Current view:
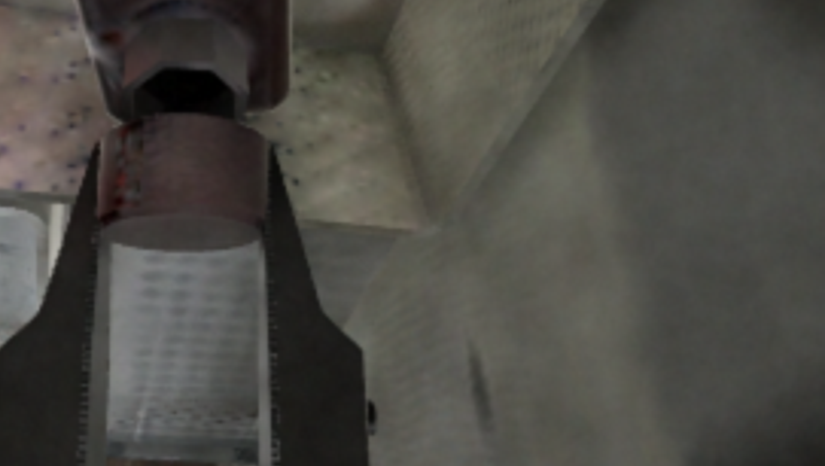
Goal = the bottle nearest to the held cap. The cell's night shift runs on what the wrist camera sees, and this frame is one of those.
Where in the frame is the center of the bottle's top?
(184, 110)

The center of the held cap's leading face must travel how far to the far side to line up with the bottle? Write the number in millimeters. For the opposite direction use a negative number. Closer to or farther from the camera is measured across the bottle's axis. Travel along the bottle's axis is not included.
-0.1

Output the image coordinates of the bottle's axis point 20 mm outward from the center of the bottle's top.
(183, 198)

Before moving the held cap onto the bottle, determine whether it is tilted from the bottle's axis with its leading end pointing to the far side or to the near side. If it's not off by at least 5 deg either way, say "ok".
Near side

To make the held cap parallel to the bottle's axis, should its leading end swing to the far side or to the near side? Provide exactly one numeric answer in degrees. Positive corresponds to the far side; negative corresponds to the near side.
25

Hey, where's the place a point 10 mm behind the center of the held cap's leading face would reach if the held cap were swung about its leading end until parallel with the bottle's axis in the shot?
(185, 190)

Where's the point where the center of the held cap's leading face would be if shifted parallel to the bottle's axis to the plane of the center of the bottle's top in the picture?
(185, 110)

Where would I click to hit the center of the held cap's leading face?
(185, 144)

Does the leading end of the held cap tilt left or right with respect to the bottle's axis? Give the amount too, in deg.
1 deg right

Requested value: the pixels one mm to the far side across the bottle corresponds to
4.4

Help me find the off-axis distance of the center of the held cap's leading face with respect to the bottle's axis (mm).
0.2
